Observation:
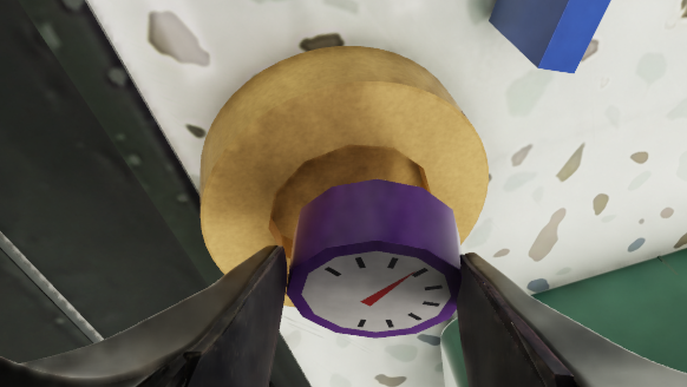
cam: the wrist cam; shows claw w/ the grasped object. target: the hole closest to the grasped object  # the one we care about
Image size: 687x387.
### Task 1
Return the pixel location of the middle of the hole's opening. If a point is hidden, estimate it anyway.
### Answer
(352, 213)
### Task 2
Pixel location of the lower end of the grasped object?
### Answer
(376, 235)
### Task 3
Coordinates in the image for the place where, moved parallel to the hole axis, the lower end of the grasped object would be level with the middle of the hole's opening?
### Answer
(363, 198)
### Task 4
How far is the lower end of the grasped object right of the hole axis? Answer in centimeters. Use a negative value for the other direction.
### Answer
0.46
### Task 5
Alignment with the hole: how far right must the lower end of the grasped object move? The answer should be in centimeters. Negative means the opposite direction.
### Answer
-0.46
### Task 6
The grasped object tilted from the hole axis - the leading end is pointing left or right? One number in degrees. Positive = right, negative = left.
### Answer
16
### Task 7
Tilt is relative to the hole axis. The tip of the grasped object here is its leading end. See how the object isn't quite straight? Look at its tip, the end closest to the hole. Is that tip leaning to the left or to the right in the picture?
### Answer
Right
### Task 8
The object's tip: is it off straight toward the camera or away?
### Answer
Toward, by 5°.
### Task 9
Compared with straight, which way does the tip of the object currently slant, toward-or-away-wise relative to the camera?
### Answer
Toward the camera
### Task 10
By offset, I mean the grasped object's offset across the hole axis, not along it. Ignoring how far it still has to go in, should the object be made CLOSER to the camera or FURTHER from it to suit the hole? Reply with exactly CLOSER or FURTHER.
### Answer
FURTHER
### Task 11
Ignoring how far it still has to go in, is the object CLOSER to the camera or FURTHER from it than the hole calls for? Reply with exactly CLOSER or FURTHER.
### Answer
CLOSER
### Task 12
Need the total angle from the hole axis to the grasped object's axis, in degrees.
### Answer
17 degrees
